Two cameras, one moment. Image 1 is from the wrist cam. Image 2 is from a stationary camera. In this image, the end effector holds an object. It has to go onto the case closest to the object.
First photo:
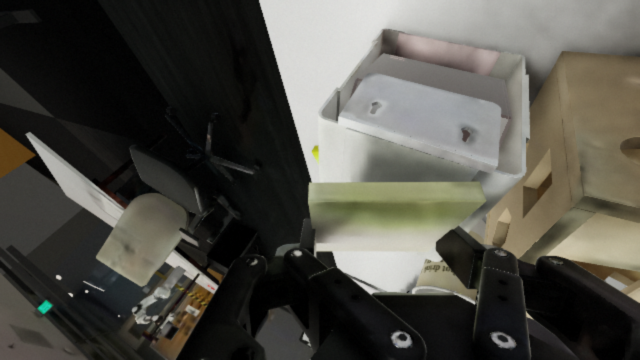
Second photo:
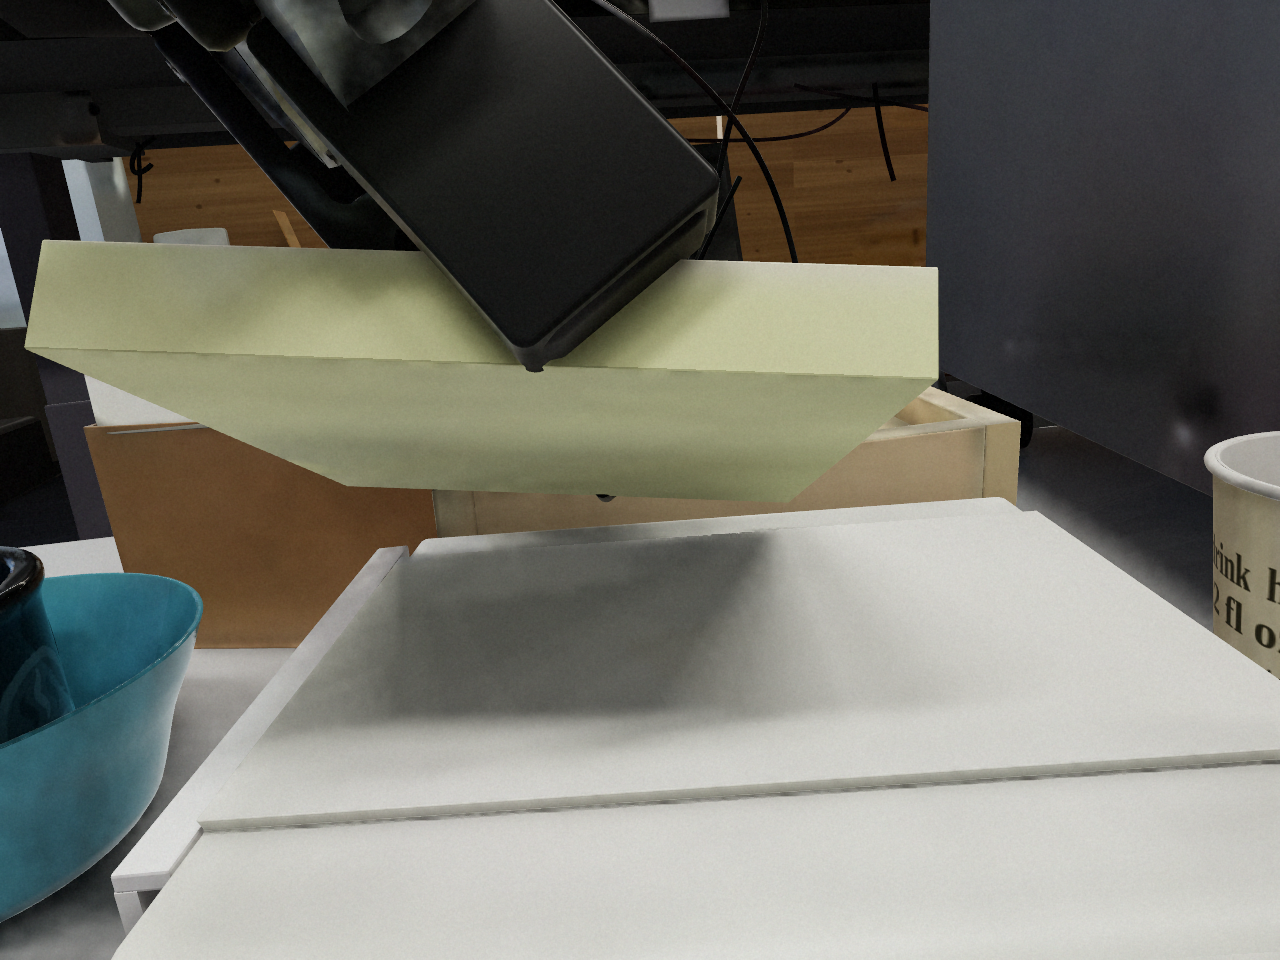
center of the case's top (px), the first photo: [391, 204]
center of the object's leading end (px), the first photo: [379, 215]
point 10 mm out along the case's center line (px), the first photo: [387, 215]
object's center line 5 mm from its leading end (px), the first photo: [380, 223]
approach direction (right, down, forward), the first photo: [0.43, -0.72, 0.55]
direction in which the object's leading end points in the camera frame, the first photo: [0.01, -0.85, 0.52]
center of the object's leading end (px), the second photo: [536, 452]
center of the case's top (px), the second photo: [714, 612]
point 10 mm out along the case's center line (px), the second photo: [711, 545]
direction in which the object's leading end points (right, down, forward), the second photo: [-0.04, 0.99, -0.16]
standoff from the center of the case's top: 26 mm
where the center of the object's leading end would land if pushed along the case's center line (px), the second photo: [557, 637]
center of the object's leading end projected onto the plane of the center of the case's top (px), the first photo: [392, 183]
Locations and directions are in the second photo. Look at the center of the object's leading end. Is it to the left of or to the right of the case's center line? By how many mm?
22 mm left
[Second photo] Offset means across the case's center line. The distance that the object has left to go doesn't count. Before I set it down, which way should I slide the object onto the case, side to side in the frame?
Right
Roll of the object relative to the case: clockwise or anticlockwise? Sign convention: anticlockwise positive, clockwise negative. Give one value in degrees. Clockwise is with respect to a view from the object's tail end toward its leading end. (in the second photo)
0
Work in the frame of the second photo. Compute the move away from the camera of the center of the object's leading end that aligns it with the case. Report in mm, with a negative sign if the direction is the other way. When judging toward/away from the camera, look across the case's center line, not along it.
+4
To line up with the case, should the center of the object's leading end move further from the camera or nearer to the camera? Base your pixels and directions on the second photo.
further
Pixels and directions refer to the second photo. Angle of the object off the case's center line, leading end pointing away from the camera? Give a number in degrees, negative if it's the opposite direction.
-25
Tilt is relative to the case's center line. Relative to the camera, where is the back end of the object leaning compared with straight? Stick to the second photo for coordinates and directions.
Away from the camera
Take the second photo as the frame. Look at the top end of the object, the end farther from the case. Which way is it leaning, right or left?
Right
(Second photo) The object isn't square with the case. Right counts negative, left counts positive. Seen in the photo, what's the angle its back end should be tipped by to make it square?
7°
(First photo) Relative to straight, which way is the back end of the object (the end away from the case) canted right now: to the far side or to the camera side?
Far side
